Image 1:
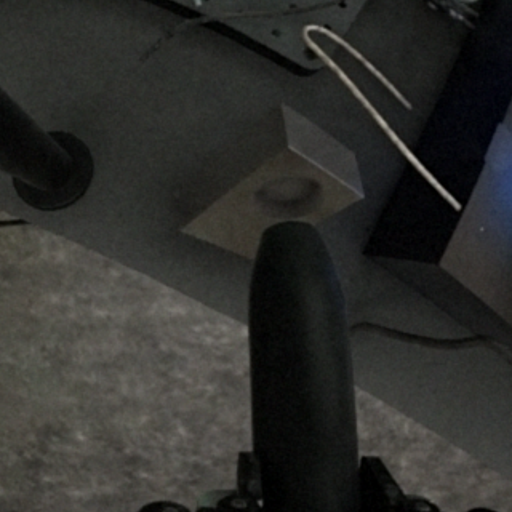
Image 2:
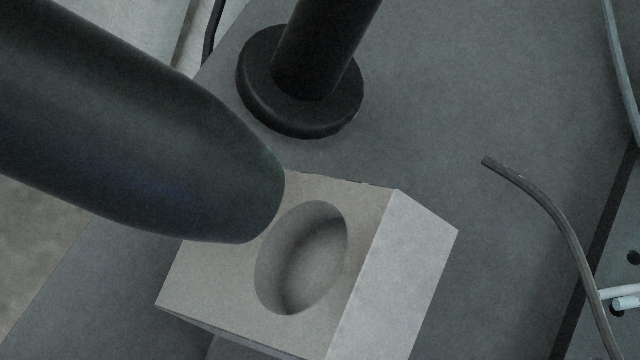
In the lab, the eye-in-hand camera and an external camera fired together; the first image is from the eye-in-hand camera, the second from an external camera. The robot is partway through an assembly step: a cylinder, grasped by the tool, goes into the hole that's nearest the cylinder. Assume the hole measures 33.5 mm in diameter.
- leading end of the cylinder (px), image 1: (290, 233)
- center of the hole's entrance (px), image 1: (288, 197)
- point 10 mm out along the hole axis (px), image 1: (290, 215)
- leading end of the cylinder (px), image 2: (254, 200)
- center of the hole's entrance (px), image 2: (299, 256)
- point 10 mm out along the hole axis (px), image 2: (274, 242)
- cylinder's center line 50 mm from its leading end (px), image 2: (94, 121)
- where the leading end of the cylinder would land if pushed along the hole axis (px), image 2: (318, 237)
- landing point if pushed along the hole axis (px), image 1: (284, 187)
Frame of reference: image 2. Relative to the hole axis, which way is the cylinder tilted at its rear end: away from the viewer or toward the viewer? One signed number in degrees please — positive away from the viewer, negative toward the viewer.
2.3
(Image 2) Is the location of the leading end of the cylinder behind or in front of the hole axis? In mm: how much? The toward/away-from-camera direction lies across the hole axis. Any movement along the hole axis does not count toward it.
in front, 3.0 mm
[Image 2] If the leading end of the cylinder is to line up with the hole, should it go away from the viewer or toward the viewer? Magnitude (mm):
away, 3.0 mm
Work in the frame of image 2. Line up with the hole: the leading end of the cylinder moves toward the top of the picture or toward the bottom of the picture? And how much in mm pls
down, 7.0 mm
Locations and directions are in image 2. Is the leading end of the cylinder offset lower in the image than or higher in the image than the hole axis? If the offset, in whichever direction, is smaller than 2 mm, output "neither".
higher
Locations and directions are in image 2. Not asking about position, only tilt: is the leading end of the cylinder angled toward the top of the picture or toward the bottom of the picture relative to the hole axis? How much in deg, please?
up, 3.5°
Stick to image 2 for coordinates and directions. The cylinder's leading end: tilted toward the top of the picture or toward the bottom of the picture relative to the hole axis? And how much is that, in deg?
up, 3.5°
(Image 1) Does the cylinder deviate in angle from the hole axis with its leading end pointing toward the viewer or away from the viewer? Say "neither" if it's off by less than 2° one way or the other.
toward
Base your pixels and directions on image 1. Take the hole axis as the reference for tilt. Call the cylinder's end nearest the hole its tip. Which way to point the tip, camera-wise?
Away from the camera.
